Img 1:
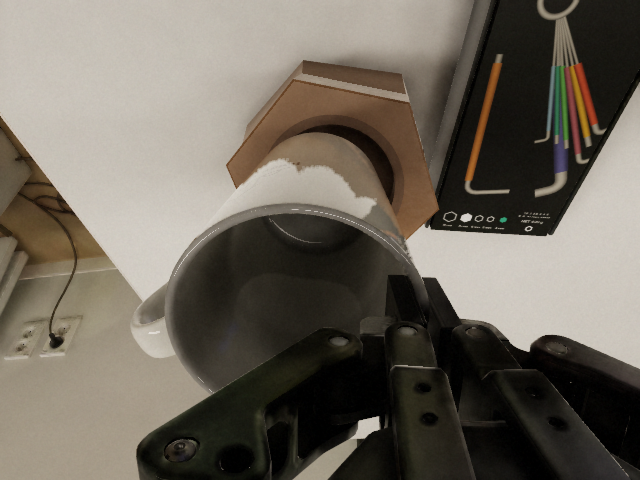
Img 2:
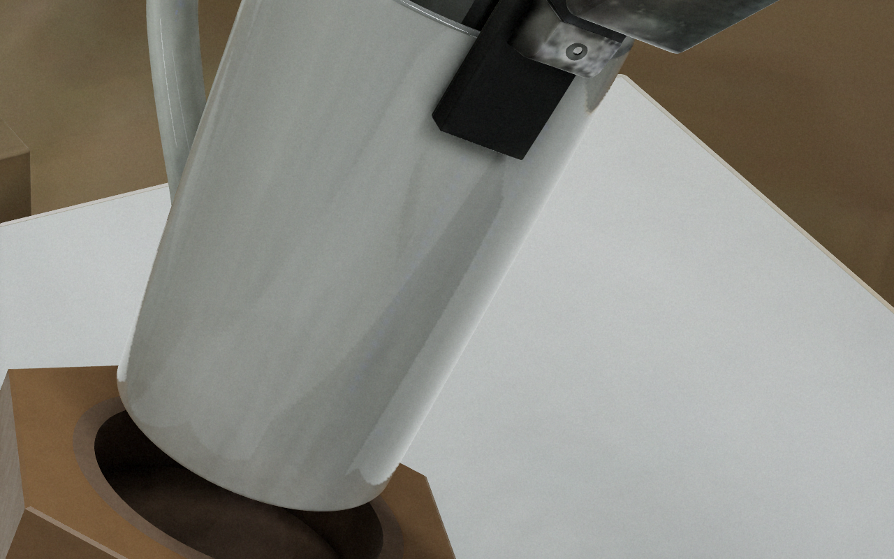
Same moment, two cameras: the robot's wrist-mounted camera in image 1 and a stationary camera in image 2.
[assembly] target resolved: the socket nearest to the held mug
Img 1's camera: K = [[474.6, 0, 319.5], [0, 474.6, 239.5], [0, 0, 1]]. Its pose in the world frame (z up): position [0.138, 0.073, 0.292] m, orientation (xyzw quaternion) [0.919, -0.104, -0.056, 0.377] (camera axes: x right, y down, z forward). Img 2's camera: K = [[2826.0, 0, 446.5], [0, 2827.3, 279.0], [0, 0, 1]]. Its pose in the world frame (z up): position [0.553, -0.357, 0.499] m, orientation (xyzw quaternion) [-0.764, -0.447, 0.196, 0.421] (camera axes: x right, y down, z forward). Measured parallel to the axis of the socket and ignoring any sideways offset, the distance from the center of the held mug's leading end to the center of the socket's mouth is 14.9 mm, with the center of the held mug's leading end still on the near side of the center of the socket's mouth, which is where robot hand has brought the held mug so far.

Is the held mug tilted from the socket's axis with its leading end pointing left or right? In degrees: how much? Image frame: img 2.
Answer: left, 1.0°
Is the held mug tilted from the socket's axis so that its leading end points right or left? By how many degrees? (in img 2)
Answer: left, 1.0°
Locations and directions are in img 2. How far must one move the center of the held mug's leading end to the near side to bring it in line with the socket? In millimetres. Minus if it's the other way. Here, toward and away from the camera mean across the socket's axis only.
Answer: 6.3
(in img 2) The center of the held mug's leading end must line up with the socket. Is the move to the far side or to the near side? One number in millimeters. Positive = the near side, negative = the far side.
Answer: 6.3
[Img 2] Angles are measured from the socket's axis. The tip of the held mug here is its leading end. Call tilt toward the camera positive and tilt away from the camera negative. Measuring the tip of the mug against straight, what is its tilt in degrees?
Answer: -3.4°
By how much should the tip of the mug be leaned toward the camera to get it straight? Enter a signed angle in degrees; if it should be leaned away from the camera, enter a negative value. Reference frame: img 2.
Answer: 3.4°
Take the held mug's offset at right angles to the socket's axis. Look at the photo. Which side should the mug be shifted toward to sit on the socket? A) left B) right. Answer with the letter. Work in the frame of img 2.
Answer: B
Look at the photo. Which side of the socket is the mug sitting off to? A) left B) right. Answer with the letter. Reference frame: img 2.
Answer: A
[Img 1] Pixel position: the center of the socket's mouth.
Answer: (331, 187)
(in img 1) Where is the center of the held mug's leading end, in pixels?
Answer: (317, 194)
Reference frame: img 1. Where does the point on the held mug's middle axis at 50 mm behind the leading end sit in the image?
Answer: (311, 230)
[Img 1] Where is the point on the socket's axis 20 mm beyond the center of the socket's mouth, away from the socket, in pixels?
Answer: (328, 198)
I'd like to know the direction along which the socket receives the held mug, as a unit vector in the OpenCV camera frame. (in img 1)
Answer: [0.11, -0.41, 0.91]
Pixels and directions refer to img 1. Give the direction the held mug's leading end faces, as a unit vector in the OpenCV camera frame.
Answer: [0.05, -0.42, 0.91]
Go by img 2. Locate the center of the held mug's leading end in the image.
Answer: (254, 421)
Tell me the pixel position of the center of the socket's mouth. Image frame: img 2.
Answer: (240, 489)
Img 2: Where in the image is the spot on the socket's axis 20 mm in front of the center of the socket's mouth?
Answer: (270, 419)
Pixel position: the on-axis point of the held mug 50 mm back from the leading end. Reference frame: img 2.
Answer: (332, 247)
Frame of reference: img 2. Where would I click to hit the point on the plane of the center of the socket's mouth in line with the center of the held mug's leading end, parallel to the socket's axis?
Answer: (233, 473)
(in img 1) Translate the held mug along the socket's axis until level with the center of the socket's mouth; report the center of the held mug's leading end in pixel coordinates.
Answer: (319, 186)
